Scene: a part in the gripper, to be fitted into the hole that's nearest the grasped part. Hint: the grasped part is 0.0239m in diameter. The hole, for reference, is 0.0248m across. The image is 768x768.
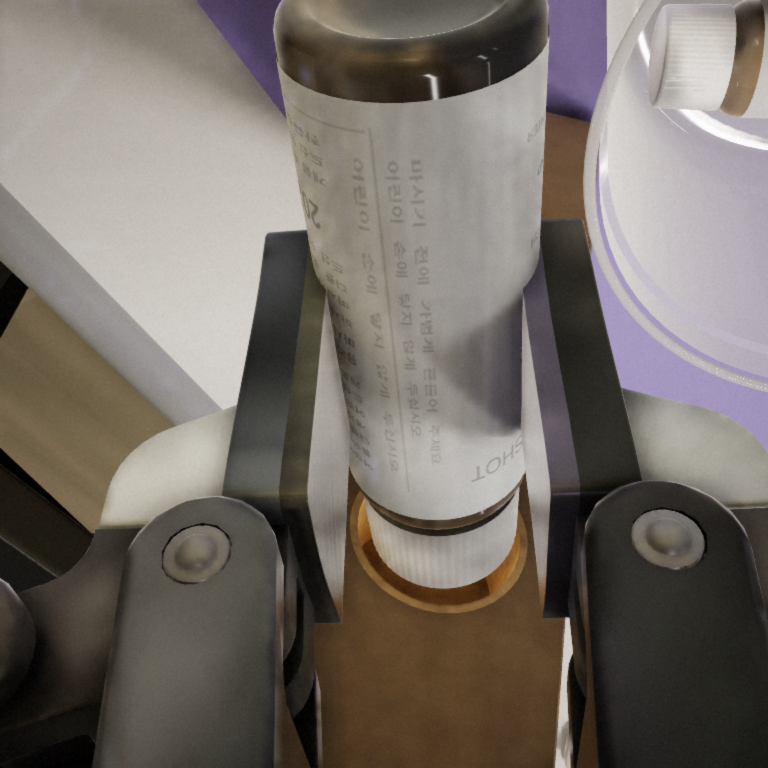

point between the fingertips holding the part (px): (428, 292)
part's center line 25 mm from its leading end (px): (435, 412)
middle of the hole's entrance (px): (439, 529)
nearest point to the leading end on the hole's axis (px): (444, 515)
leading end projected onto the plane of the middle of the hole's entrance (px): (438, 542)
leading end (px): (443, 528)
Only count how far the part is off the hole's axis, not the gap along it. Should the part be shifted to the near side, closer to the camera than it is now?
No
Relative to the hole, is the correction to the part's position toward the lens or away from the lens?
Away from the lens
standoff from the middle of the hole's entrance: 0.004 m
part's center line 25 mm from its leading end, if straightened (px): (481, 423)
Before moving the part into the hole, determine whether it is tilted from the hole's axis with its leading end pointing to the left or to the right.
right
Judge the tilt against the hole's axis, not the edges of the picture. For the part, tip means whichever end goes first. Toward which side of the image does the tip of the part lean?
Right
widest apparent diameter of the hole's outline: 165 px
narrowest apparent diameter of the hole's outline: 138 px
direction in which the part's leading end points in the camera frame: [0.09, 0.70, 0.71]
